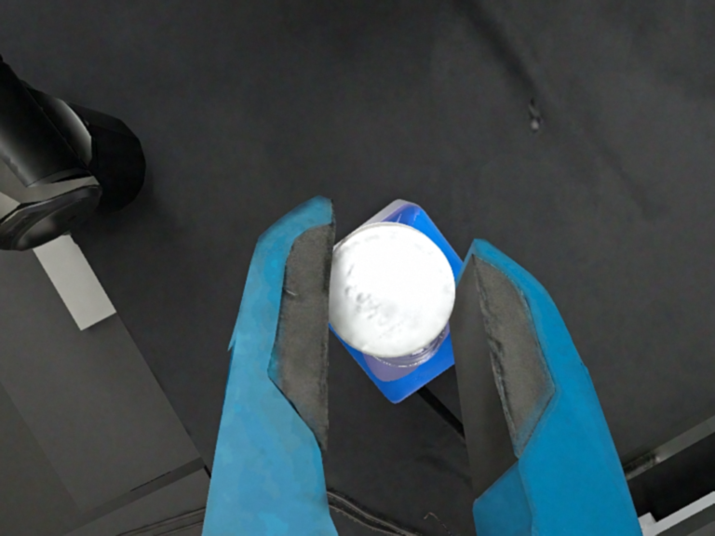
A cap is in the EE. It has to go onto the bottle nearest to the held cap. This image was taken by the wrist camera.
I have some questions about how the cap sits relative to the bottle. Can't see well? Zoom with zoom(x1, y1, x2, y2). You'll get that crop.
zoom(260, 150, 580, 470)
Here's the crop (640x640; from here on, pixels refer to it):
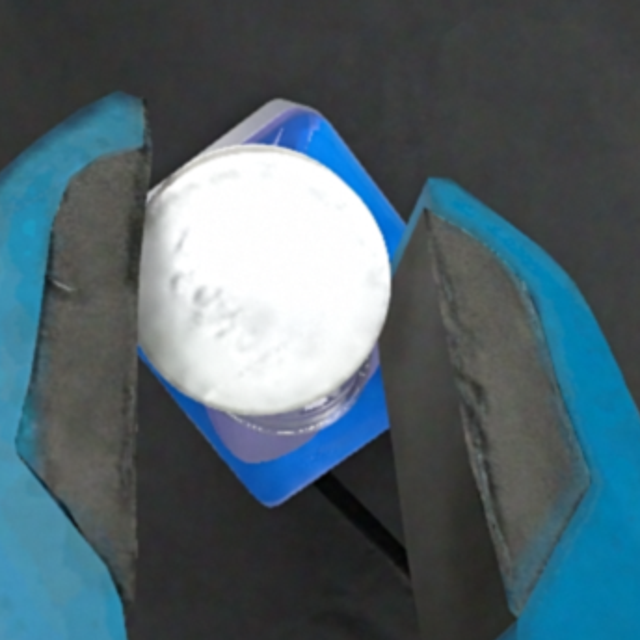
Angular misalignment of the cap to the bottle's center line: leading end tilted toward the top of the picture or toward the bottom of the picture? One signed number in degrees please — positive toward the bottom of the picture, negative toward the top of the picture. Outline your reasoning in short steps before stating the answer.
Leading end at [252, 266]
20 mm back along its center line: [255, 283]
If it were straight, that would be at [254, 289]
The difference has a component of 5.4 px toward the top of the picture
At about 6.65 px/mm, that's 5.4 / 6.65 = 0.8 mm
Its rear end leans asin(0.8 / 20) = 2° that way, so its leading end points toward the bottom of the picture
So: 2
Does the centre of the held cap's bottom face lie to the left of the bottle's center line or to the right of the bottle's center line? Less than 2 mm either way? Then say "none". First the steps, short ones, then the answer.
Leading end at [252, 266], bottle at [282, 353]
Gap along the axis ≈ 20.3 mm
Pushed straight on, it lands at [250, 248]
Its miss has a component of 32.4 px to the left
Scale that way ≈ 5.36 px/mm
Offset = 32.4 / 5.36 = 6.0 mm
So: Left
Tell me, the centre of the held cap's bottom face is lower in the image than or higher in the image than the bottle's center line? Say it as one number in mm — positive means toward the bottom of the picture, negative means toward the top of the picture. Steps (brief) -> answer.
Leading end at [252, 266], bottle at [282, 353]
Gap along the axis ≈ 20.3 mm
Pushed straight on, it lands at [250, 248]
Its miss has a component of 104.8 px toward the top of the picture
Scale that way ≈ 5.25 px/mm
Offset = 104.8 / 5.25 = 20.0 mm
So: -20.0
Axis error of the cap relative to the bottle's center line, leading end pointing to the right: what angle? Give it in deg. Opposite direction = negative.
0
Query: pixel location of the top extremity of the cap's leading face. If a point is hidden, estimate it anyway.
[253, 143]
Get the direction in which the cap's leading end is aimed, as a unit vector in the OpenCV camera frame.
[0.03, -0.10, 0.99]
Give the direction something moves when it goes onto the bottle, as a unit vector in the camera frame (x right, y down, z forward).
[0.04, -0.14, 0.99]
